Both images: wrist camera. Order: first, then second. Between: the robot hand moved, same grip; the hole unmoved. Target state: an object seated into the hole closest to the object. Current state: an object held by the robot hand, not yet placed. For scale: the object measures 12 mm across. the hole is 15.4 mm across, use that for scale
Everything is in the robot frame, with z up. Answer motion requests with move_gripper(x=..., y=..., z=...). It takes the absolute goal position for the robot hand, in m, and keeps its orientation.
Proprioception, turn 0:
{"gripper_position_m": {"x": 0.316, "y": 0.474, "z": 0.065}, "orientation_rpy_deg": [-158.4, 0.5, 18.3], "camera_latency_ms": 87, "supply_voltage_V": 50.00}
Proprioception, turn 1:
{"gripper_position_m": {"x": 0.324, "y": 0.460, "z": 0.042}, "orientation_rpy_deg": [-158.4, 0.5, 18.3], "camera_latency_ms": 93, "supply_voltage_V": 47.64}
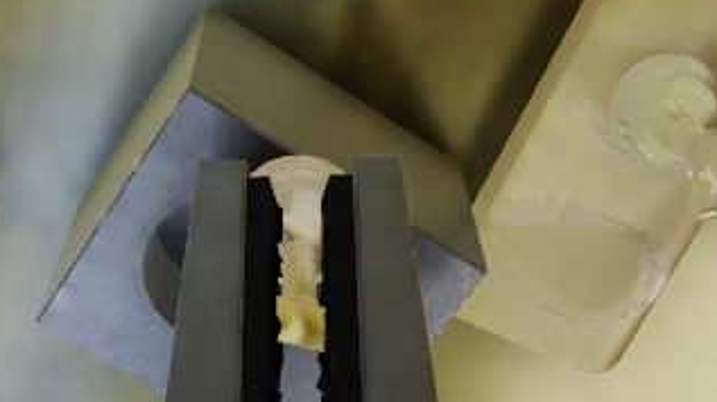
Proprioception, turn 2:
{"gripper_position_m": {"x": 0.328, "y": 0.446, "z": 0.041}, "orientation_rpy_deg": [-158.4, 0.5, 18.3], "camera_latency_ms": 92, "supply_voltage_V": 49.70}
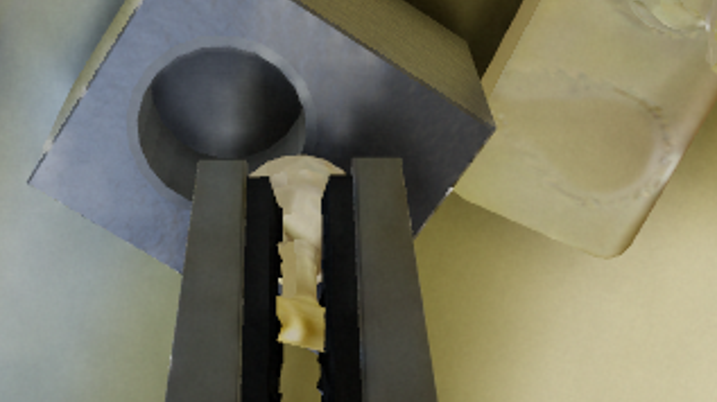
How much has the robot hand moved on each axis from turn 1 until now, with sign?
{"x": 0.004, "y": -0.014, "z": -0.001}
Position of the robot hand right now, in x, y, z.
{"x": 0.328, "y": 0.446, "z": 0.041}
